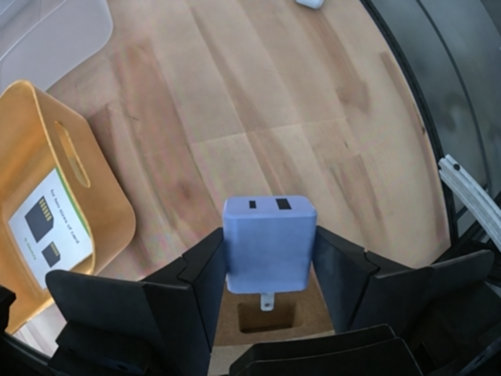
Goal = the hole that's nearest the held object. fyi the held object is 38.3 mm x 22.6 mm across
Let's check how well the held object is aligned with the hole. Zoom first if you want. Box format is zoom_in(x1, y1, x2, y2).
zoom_in(130, 130, 370, 370)
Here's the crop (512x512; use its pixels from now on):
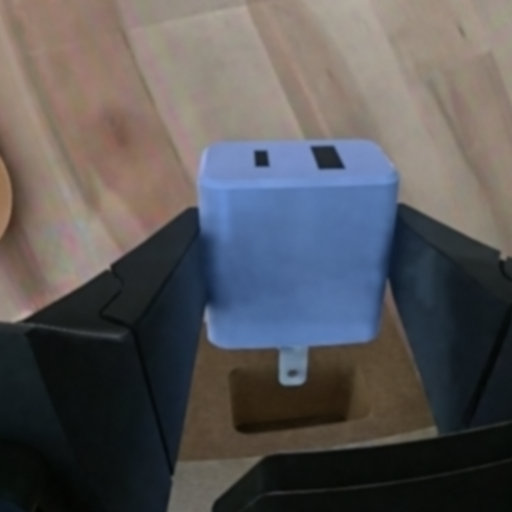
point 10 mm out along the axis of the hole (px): (299, 373)

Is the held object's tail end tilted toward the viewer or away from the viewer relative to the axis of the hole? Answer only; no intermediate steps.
away

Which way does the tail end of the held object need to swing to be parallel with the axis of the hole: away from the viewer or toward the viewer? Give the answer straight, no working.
toward
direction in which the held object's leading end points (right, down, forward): [0.01, 0.95, 0.30]
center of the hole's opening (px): (298, 393)
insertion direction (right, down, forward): [0.02, 0.91, 0.41]

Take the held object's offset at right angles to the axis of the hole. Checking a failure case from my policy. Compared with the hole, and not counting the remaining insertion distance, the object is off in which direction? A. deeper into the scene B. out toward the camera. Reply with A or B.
B

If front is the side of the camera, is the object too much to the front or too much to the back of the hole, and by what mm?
Too much to the front, 5.7 mm.

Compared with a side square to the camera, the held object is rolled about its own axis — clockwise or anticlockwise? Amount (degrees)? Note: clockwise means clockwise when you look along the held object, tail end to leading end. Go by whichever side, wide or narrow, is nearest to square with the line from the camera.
anticlockwise, 6 degrees

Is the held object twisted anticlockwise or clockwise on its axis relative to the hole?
clockwise

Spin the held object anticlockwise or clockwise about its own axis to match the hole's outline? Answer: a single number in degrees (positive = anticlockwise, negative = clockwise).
4
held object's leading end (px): (290, 364)
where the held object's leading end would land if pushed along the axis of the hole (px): (288, 408)
